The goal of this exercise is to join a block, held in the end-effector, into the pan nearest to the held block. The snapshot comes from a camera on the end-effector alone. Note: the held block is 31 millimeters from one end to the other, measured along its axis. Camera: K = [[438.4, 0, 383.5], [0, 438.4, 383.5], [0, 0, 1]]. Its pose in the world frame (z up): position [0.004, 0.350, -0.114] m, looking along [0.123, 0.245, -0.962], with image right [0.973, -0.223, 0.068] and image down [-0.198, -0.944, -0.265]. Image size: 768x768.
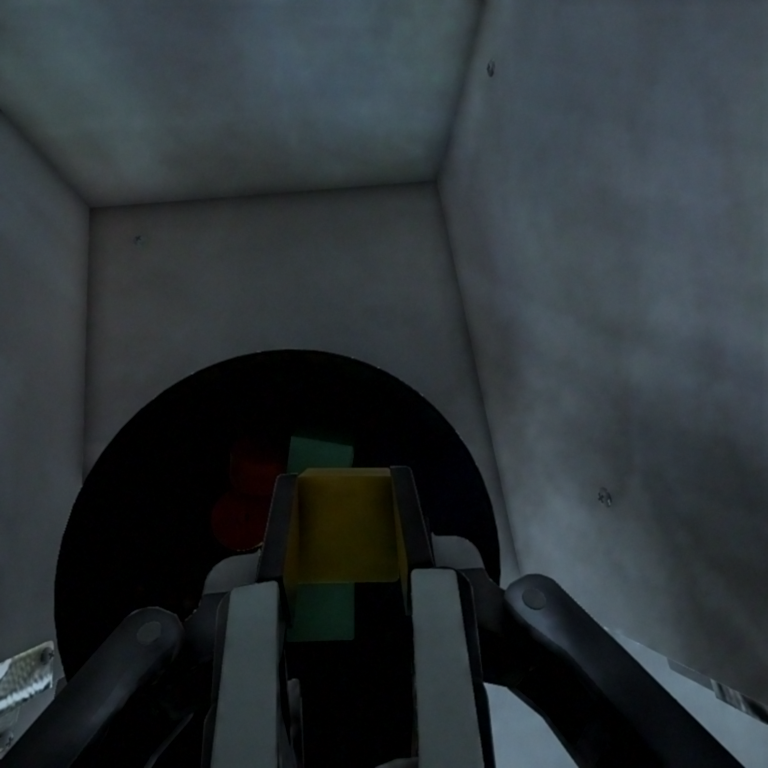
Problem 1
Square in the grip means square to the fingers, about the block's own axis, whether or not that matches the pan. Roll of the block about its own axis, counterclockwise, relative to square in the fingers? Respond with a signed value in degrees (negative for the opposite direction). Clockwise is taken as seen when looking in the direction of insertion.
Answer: -4

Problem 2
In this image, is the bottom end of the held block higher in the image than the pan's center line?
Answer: Yes

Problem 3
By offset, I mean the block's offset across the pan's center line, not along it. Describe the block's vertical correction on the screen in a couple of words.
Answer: Move it down

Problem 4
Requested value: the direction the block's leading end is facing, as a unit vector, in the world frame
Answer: [0.03, 0.16, -0.99]

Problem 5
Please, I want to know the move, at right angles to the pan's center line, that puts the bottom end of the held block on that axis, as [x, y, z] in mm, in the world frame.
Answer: [-27.4, -11.0, 0.0]

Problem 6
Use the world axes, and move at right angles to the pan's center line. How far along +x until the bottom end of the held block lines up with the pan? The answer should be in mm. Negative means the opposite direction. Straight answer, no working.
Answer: -27.4

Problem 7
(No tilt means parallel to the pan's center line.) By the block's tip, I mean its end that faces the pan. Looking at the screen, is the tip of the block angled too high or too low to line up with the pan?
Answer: Too high

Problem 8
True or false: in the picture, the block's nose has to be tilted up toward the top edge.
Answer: False

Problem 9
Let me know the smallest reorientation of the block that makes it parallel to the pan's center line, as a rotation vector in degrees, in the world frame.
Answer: [-9, 2, 0]
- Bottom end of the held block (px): [347, 510]
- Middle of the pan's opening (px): [285, 554]
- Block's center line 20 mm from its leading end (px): [347, 521]
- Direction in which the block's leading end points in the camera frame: [-0.08, 0.11, 0.99]

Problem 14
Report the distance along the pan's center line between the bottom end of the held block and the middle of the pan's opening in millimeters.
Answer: Hard to tell when looking along the axis: about 4 to 24 mm. A side view would help.
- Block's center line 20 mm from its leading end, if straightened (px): [347, 511]
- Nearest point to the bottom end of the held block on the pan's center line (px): [278, 559]
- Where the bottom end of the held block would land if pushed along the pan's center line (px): [348, 510]
